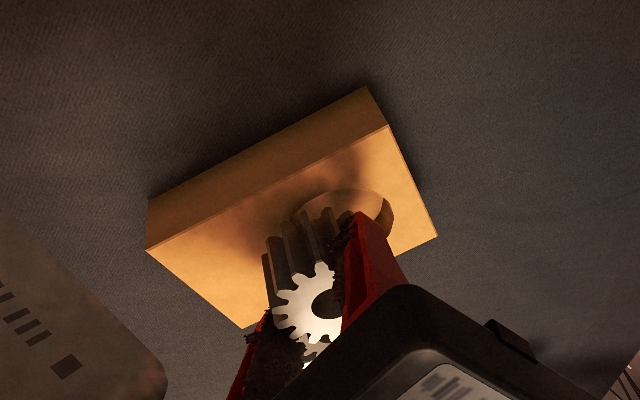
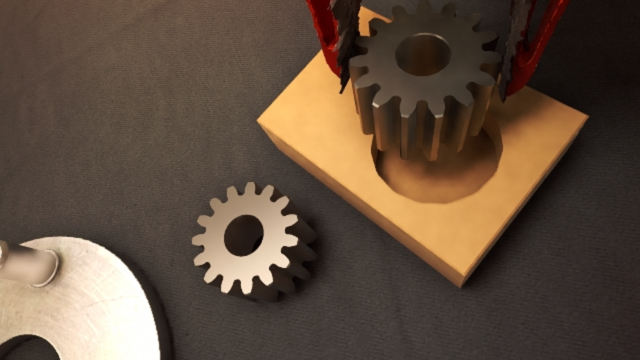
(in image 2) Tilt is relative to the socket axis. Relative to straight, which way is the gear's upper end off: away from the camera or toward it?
Its upper end is off away from the camera.
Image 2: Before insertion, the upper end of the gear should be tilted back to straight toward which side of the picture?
Left
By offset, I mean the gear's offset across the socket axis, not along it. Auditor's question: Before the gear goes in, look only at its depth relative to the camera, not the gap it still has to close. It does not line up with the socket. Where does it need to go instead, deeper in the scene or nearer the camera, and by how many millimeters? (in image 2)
Nearer the camera, 10 mm
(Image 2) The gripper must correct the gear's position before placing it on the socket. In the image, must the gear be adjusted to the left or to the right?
To the right
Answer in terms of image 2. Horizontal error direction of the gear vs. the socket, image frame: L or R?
L
